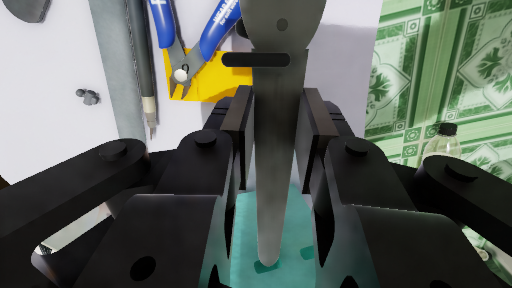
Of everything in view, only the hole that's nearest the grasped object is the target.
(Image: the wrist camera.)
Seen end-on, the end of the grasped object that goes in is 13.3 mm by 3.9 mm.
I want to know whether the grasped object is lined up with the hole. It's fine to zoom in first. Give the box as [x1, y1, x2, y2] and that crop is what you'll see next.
[210, 178, 320, 288]
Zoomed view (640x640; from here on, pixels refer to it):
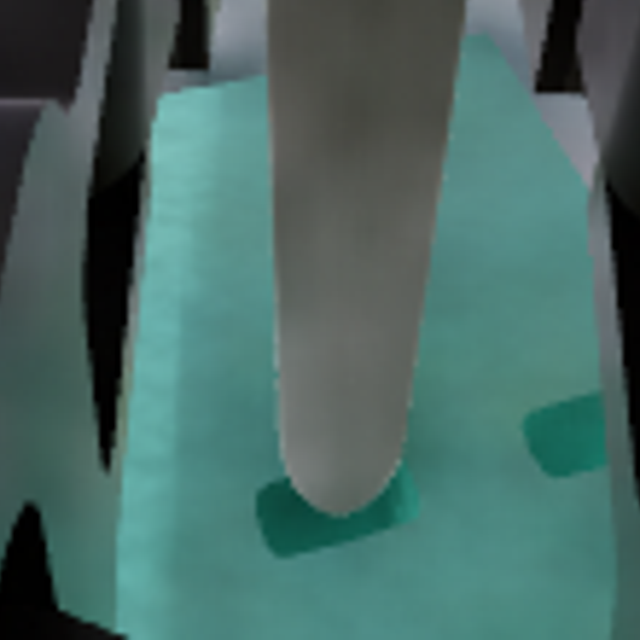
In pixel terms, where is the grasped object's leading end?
[338, 503]
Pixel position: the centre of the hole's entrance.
[337, 502]
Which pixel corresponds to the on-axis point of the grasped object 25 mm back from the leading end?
[345, 340]
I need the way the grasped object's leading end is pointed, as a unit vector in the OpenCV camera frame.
[0.00, 0.88, 0.48]
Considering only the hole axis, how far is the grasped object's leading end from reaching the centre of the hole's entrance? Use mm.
12.6 mm
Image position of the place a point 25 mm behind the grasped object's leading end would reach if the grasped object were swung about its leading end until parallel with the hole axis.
[346, 349]
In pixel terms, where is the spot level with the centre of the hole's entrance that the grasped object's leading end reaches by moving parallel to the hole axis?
[334, 569]
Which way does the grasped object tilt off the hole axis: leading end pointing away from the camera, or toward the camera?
Toward
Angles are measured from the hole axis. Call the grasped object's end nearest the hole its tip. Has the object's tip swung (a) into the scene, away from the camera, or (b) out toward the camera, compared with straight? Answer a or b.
b
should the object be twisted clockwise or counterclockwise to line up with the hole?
counterclockwise
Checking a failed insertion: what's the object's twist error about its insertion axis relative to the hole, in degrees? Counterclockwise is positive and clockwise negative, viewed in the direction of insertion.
-15°
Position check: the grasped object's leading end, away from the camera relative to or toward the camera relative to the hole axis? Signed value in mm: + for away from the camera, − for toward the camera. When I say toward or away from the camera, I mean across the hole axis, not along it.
-7.4
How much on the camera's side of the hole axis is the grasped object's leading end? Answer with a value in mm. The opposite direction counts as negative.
7.4
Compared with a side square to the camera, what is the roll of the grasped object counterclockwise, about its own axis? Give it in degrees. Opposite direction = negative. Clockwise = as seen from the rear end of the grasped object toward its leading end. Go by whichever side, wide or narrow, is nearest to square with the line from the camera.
6
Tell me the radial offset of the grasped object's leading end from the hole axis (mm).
7.4
